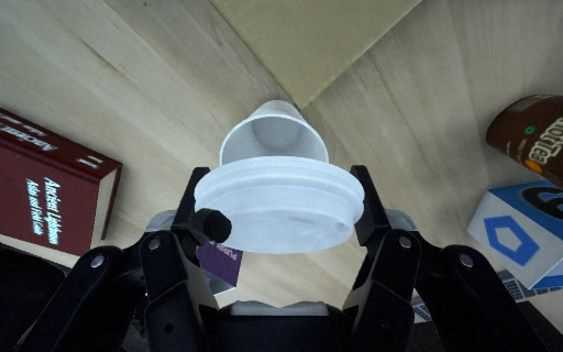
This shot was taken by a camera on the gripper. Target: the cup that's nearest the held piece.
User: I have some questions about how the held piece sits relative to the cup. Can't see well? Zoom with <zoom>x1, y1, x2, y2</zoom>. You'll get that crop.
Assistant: <zoom>140, 30, 440, 330</zoom>
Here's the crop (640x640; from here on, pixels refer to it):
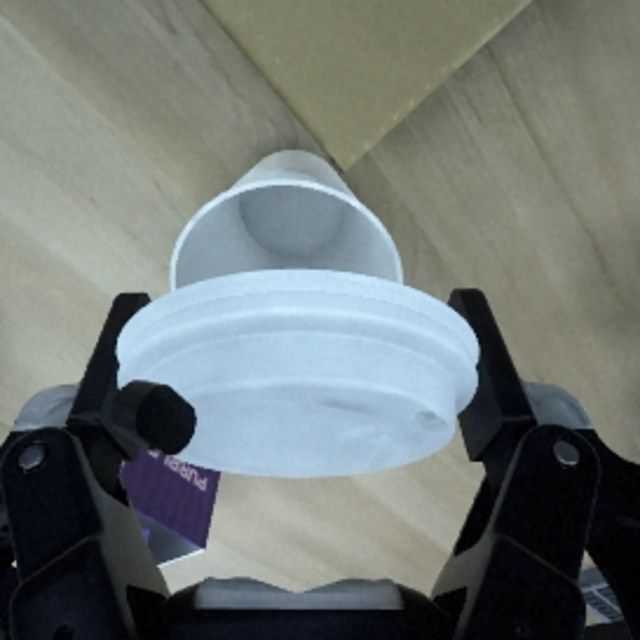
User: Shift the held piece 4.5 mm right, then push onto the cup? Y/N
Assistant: No. That move goes the wrong way. Tilt the held piece's back end 21° towards the camera, pivoting on its leading end. Shift the held piece 4.5 mm left. Then guide it straight on.
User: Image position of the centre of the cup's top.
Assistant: (286, 296)
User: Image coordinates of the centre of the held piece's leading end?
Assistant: (298, 380)
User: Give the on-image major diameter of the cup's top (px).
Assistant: 234 px
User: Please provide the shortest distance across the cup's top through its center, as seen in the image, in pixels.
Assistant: 199 px
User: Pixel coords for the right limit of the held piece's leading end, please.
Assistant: (464, 384)
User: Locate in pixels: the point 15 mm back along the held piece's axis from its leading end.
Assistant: (298, 442)
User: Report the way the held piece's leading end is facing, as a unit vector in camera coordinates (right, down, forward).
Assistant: [0.00, -0.82, 0.57]
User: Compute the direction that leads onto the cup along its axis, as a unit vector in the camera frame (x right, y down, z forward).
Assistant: [0.01, -0.56, 0.83]
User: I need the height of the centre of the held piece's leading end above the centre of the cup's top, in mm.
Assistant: 39.6 mm
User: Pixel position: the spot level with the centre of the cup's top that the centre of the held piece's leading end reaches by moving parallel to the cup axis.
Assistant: (300, 296)
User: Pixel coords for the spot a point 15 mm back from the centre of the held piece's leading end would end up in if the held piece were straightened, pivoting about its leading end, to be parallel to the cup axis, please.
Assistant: (297, 430)
